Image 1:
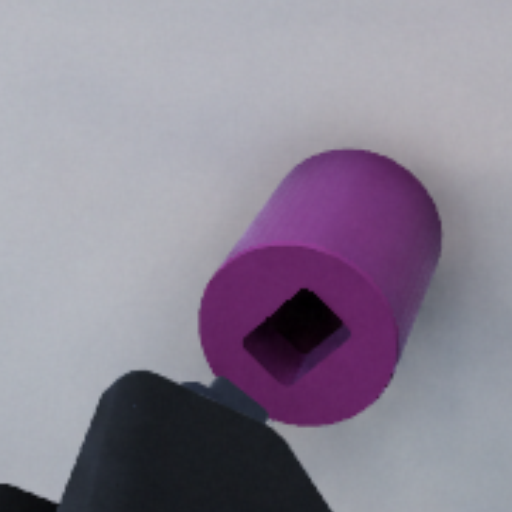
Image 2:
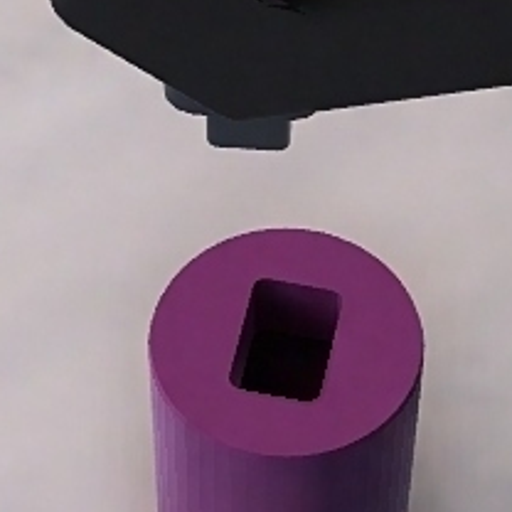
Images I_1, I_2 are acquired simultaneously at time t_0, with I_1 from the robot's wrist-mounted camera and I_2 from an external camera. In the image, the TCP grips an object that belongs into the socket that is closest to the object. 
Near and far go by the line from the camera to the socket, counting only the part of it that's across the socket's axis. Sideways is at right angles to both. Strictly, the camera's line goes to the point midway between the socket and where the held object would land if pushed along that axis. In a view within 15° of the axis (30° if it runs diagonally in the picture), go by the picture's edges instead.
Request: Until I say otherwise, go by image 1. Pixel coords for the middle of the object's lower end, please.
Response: [216, 426]
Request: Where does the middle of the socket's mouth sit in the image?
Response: [295, 338]
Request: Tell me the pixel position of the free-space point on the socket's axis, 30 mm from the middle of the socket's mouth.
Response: [198, 509]
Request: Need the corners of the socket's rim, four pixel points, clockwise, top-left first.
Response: [238, 342], [305, 285], [354, 334], [286, 389]
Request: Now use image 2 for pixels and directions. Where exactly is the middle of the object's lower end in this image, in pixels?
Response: [253, 97]
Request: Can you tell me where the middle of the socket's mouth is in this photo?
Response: [286, 339]
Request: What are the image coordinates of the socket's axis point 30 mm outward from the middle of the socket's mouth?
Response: [292, 81]
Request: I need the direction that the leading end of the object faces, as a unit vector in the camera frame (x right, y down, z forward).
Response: [0.02, 0.55, 0.84]
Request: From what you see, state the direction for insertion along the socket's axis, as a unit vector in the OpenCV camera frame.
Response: [0.01, 0.53, 0.85]
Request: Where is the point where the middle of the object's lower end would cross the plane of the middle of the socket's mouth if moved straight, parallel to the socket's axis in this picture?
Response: [252, 300]
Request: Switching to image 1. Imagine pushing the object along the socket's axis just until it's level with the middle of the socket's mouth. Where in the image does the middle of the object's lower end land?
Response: [292, 299]
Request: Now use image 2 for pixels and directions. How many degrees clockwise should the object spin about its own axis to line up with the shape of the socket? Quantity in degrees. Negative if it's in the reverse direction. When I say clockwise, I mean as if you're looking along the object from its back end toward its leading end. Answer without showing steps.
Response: 7
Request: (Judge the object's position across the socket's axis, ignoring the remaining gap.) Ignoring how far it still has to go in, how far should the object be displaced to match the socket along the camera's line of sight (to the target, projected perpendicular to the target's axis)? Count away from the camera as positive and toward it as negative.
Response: -3.4 mm
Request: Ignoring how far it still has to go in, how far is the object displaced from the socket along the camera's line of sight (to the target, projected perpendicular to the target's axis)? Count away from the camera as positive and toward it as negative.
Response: +3.4 mm
